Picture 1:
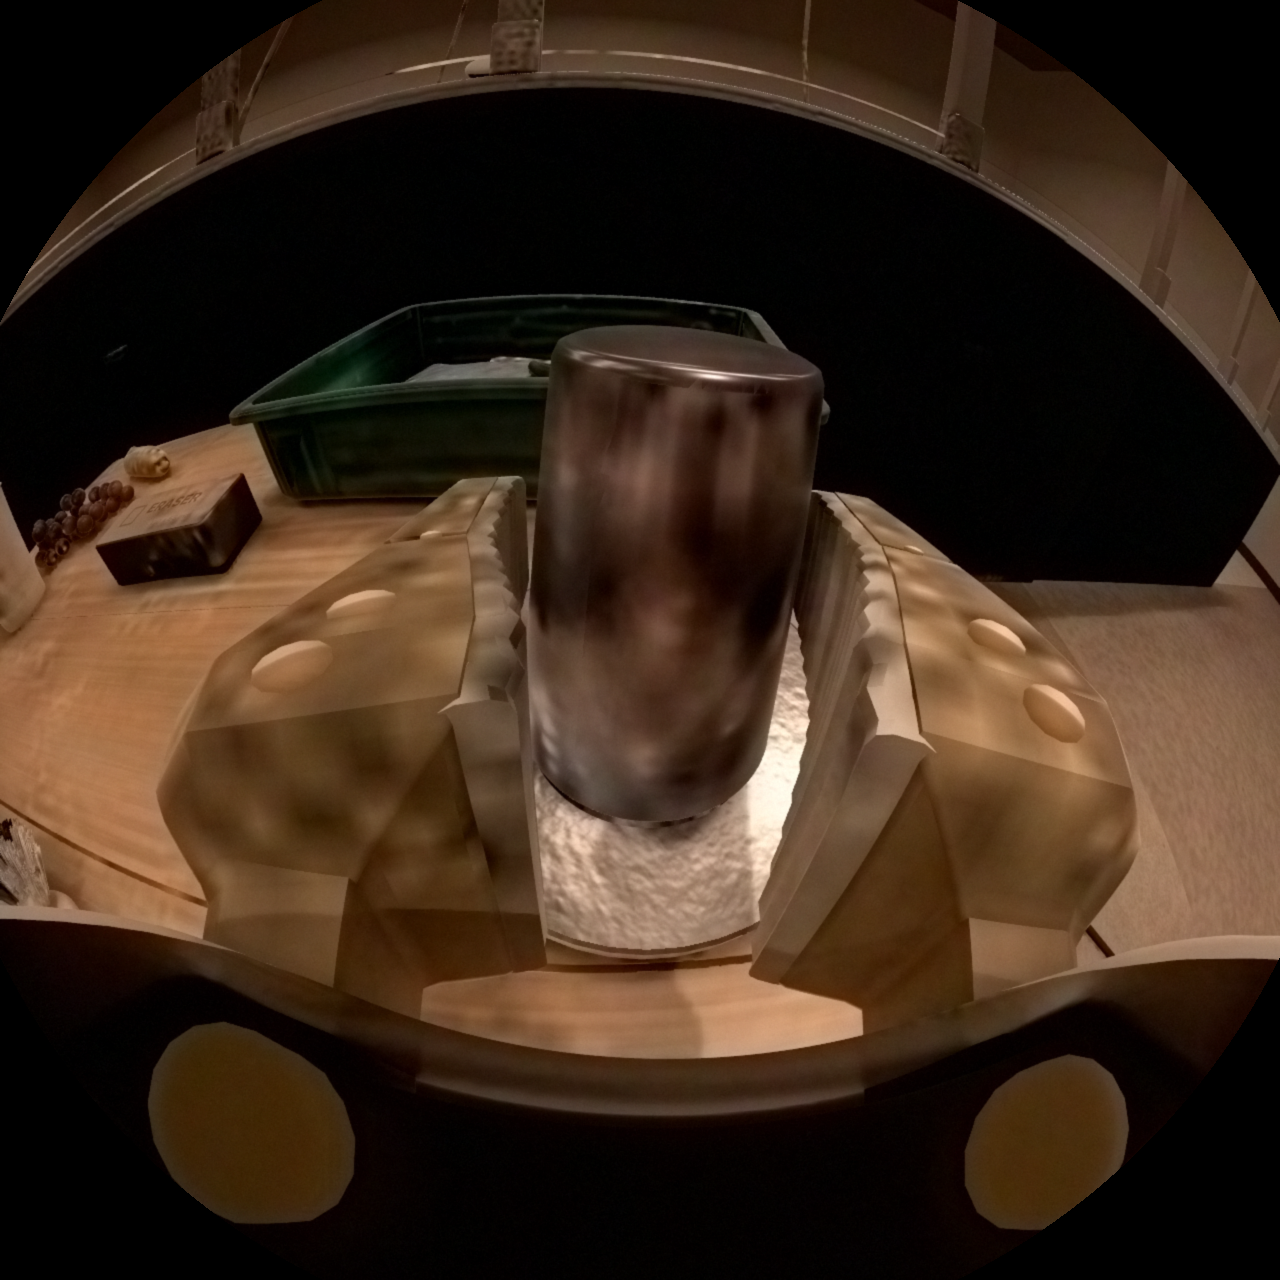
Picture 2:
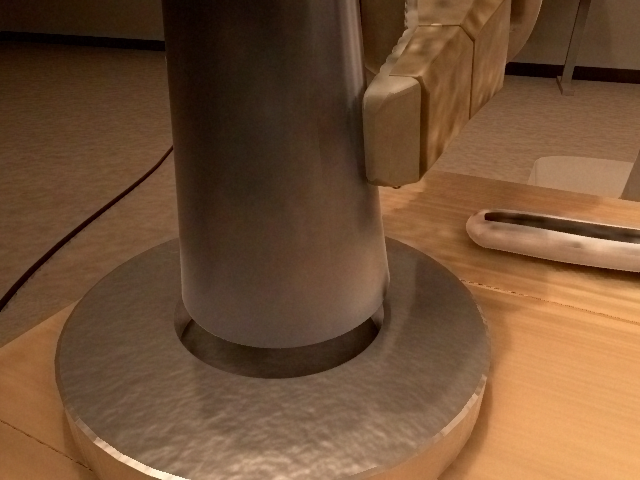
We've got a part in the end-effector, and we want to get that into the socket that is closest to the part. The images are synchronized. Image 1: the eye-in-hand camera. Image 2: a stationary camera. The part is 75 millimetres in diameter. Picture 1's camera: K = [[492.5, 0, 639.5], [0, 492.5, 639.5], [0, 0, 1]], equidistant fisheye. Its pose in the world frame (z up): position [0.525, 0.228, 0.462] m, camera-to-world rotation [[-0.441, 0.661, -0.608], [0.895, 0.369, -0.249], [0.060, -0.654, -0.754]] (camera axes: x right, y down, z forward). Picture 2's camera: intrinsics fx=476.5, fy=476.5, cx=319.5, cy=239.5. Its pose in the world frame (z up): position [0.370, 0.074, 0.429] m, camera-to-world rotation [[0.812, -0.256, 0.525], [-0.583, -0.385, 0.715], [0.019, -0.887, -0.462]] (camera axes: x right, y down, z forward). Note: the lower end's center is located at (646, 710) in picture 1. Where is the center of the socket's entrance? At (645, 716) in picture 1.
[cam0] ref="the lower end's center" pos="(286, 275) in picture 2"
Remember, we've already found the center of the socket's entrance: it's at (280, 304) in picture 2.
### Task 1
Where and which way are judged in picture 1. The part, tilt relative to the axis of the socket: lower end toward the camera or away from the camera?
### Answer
Toward
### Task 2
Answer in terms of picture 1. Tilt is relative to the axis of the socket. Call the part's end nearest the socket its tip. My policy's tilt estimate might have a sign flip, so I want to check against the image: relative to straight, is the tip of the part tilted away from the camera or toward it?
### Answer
The tip is tilted toward the camera.
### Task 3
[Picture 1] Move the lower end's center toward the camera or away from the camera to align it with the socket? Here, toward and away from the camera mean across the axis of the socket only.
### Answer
Away
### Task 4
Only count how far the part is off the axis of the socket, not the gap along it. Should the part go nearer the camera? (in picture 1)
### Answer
No
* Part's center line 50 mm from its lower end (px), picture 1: (663, 576)
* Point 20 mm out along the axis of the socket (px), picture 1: (649, 680)
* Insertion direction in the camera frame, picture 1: [-0.06, 0.65, 0.75]
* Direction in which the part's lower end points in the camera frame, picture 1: [-0.07, 0.72, 0.69]
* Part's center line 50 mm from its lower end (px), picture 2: (275, 146)
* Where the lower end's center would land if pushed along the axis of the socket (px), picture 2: (286, 299)
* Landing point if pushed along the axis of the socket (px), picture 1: (644, 727)
